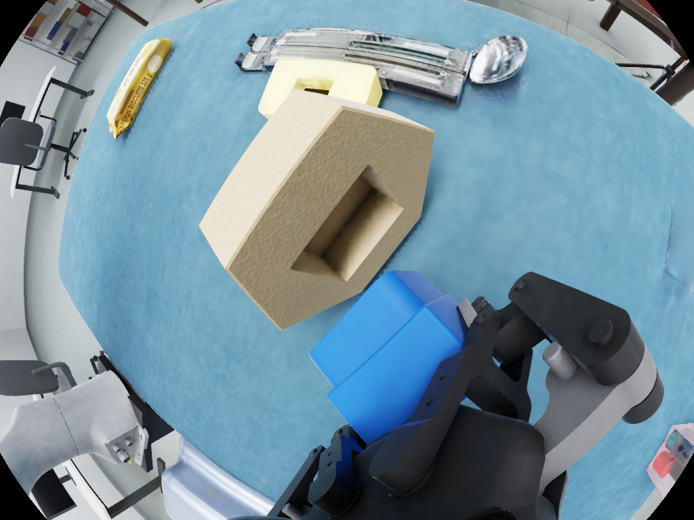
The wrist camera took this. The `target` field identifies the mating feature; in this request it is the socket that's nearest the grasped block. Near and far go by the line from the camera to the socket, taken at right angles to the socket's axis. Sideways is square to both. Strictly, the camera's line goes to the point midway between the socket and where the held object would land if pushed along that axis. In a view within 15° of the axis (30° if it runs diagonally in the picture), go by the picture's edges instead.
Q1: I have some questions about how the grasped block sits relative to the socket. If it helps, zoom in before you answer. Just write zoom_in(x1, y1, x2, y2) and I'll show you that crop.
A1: zoom_in(140, 120, 480, 460)
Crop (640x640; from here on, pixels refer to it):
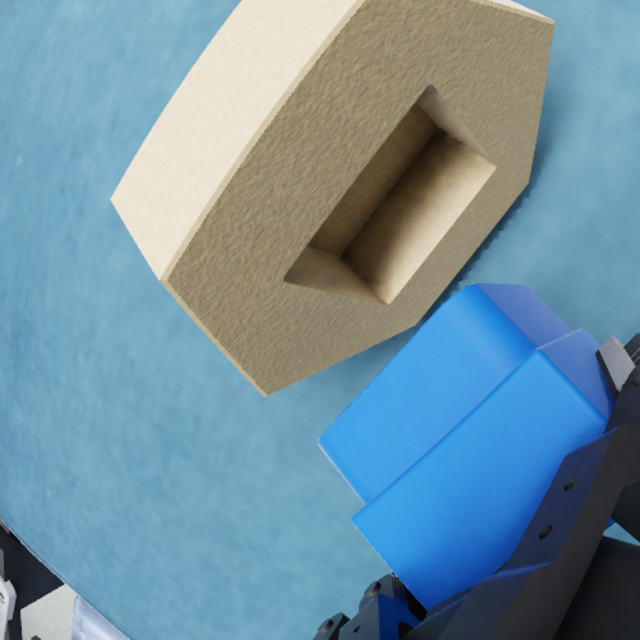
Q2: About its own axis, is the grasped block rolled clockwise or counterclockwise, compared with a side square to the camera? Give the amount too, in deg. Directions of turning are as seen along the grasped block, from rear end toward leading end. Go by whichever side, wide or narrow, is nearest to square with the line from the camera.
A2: counterclockwise, 23°
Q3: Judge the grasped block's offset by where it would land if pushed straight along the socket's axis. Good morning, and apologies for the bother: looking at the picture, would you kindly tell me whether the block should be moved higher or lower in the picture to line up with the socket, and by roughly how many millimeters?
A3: Higher, by 26.7 mm
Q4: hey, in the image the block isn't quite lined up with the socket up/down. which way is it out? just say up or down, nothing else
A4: down
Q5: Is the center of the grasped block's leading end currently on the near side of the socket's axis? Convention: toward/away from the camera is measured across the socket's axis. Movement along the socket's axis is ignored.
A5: yes
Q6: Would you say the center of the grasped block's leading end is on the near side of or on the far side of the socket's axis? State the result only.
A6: near side
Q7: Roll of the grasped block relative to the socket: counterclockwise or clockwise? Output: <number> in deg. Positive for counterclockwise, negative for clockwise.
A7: 7
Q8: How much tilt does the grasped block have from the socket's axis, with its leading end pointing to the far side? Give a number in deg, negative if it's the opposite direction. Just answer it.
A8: -3
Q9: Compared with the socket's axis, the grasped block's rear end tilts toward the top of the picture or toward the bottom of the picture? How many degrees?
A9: down, 5°
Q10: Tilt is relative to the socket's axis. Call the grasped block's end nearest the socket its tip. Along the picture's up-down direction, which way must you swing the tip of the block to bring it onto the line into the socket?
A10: Downward
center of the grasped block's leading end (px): (431, 361)
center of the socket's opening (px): (405, 214)
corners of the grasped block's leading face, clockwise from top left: (461, 280), (531, 284), (413, 407), (305, 450)
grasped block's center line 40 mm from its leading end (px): (529, 470)
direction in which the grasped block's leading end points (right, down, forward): [-0.62, -0.68, 0.39]
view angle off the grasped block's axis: 78°
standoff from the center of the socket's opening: 38.8 mm
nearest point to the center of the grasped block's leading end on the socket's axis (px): (499, 292)
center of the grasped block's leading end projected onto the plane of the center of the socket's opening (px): (343, 274)
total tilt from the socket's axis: 6°
